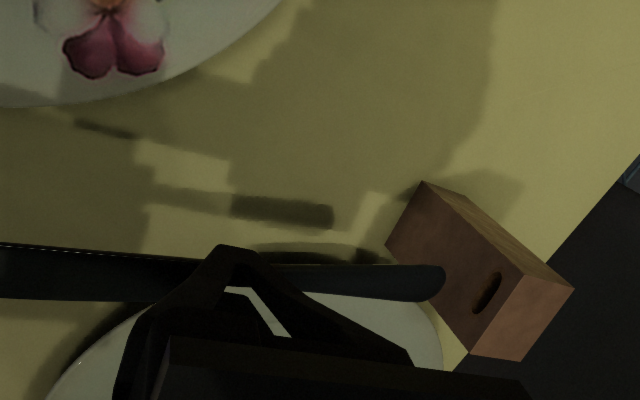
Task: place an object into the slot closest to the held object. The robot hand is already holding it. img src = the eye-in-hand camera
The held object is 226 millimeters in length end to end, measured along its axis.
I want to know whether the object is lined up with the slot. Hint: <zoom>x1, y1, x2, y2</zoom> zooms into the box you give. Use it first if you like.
<zoom>300, 150, 530, 380</zoom>
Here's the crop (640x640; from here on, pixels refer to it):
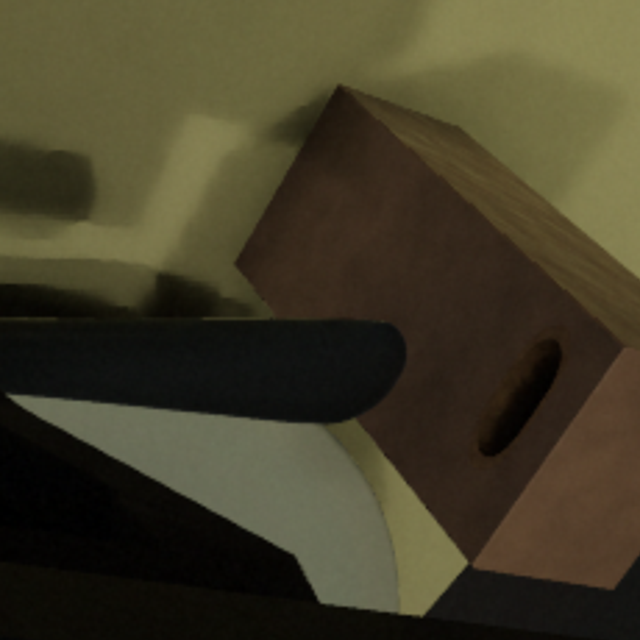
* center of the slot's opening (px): (518, 398)
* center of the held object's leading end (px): (398, 374)
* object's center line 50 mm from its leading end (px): (162, 365)
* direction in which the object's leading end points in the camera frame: [0.83, 0.12, 0.55]
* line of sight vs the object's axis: 43 degrees
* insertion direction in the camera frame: [0.84, 0.25, 0.48]
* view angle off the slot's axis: 42 degrees
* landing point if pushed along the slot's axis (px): (501, 399)
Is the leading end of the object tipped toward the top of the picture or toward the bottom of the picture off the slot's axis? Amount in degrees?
up, 8 degrees
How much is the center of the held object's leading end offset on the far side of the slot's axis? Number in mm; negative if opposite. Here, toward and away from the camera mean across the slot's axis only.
4
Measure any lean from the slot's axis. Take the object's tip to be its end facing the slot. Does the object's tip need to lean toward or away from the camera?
It needs to lean toward the camera.
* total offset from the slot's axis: 4 mm
